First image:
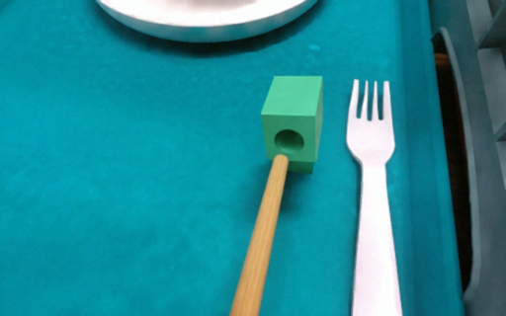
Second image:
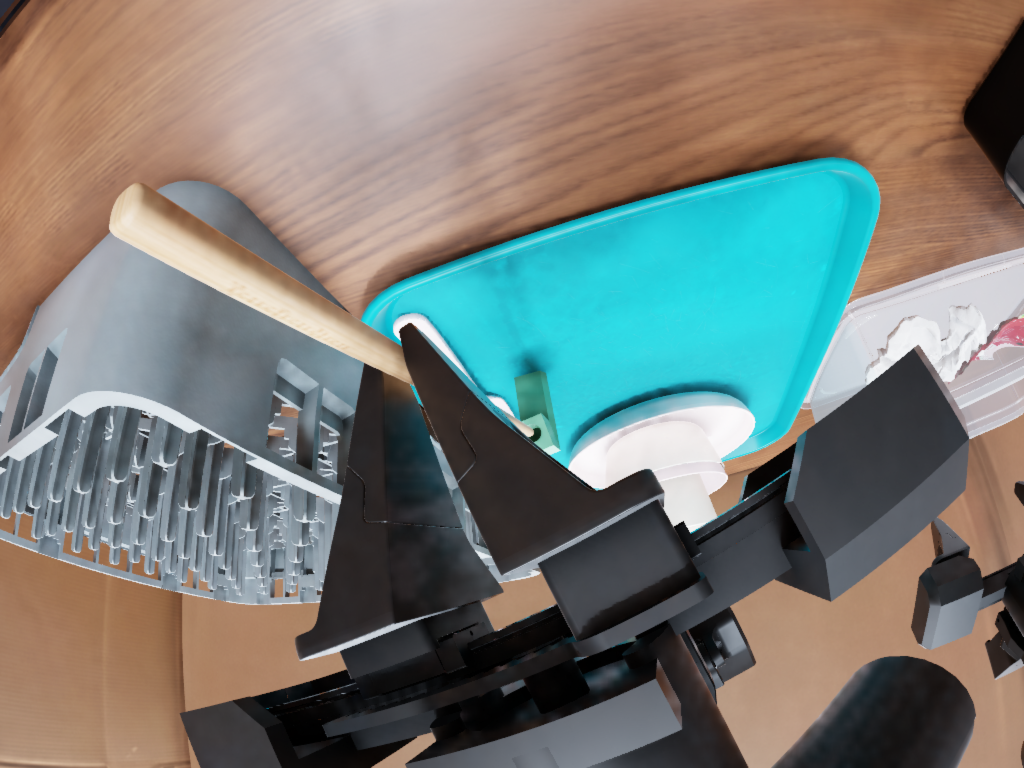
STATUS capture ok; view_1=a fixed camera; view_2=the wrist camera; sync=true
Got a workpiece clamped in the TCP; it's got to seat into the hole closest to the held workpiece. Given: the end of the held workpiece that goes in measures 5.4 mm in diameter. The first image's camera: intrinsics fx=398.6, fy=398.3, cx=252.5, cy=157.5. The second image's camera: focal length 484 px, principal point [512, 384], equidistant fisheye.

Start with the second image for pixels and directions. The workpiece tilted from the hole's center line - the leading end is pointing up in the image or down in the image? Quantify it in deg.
2° up
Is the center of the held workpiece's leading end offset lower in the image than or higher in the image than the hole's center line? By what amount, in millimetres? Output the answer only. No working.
1.5 mm lower
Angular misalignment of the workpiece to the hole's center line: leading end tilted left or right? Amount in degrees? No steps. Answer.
0°
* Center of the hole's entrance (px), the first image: [289, 141]
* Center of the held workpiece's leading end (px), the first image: [281, 159]
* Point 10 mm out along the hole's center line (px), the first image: [284, 159]
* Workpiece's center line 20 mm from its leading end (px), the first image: [271, 201]
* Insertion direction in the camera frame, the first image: [0.22, -0.64, 0.74]
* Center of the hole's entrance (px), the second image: [532, 433]
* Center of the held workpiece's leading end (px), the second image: [529, 432]
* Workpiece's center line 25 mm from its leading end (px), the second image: [519, 426]
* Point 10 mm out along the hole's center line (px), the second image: [528, 430]
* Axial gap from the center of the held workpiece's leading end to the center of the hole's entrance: 11.9 mm
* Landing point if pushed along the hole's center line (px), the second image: [534, 435]
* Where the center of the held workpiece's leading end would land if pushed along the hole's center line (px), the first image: [287, 137]
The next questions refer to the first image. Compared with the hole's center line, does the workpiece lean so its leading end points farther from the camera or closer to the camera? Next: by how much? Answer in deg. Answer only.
2° farther
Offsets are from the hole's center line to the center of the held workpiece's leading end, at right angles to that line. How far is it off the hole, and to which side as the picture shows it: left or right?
1.1 mm to the left
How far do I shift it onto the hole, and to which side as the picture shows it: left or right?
1.1 mm to the right
